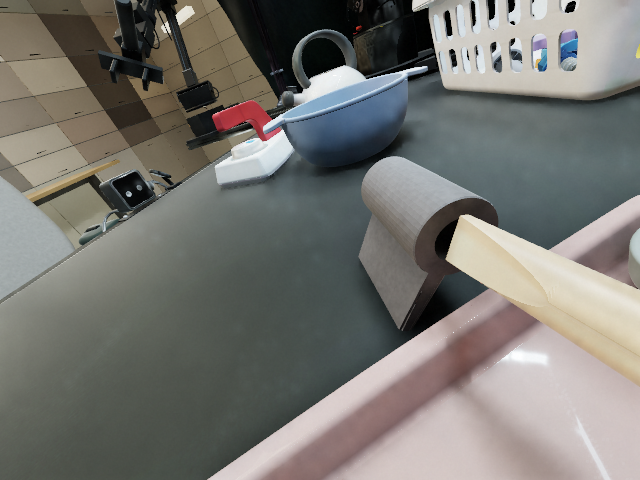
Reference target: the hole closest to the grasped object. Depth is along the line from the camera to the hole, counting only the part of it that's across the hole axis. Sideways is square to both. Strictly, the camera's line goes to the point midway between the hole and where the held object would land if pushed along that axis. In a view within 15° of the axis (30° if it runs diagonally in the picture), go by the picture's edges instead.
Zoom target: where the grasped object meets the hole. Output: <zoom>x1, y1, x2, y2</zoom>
<zoom>290, 130, 640, 480</zoom>
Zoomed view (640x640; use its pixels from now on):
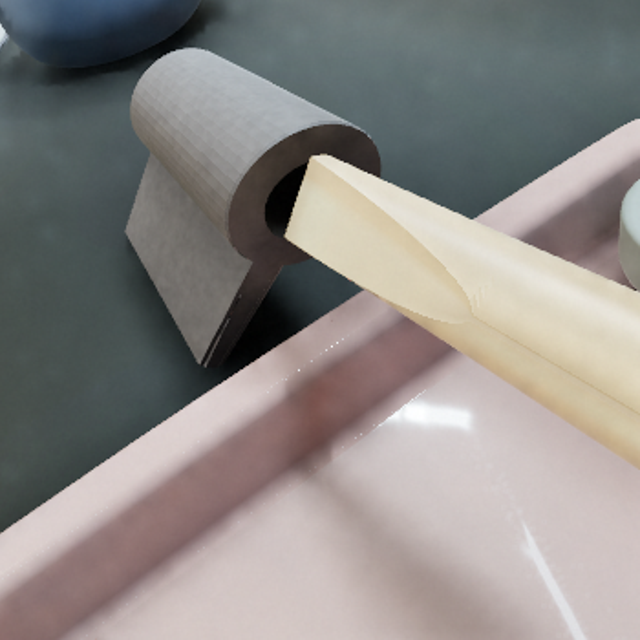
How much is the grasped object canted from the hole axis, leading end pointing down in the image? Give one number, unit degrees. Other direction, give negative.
+8
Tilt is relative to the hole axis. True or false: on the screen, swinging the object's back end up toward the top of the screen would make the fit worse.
True
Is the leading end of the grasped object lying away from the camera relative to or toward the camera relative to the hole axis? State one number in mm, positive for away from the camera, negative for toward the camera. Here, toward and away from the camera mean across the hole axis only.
-4.3
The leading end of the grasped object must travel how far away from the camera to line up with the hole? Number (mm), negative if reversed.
+4.3
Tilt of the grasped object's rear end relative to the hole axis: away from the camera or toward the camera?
away
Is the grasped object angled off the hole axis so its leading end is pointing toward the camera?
yes
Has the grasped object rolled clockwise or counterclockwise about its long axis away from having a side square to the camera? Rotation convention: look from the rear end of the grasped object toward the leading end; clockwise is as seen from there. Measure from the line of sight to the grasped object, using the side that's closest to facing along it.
counterclockwise
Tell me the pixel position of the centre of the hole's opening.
[304, 200]
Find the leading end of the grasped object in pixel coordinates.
[304, 196]
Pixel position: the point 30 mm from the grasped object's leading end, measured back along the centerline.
[557, 333]
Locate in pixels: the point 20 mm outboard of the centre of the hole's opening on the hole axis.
[410, 284]
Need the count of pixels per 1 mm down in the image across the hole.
6.9
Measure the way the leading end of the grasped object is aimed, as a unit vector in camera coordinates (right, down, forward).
[-0.33, -0.42, 0.84]
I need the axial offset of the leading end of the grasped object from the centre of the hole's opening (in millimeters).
3.3 mm
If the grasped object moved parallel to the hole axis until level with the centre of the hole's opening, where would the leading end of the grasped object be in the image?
[290, 185]
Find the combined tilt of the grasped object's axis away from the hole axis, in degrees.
9°
